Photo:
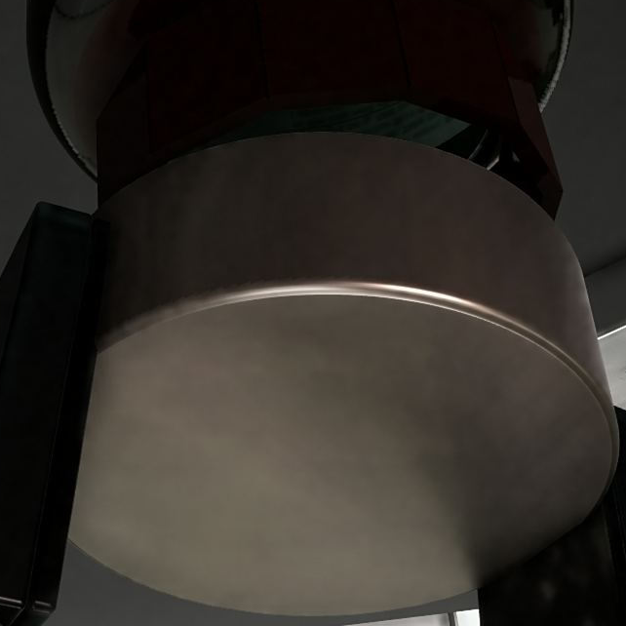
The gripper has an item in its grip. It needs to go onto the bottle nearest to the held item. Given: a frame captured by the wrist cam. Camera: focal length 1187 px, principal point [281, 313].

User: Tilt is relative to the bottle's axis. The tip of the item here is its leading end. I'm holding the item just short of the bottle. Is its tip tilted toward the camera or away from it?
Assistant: Away from the camera.

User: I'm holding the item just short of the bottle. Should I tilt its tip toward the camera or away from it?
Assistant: Toward the camera.

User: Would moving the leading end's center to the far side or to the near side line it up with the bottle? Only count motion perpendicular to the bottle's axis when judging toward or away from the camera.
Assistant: Near side

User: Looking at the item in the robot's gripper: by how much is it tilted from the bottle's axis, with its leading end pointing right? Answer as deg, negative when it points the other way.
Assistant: 4.8

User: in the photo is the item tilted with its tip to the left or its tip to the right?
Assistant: right

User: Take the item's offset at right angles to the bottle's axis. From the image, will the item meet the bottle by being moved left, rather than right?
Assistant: No

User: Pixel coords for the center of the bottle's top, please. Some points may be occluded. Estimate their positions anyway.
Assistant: [331, 247]

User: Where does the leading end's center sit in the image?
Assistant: [315, 334]

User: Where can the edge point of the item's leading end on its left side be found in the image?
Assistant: [57, 354]

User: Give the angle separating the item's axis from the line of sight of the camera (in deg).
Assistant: 50.3 degrees

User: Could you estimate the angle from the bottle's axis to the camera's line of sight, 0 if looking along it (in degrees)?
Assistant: 54.5 degrees

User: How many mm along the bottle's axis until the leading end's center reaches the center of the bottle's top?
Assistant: 8.7 mm

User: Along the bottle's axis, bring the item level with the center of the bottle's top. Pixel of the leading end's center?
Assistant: [306, 265]
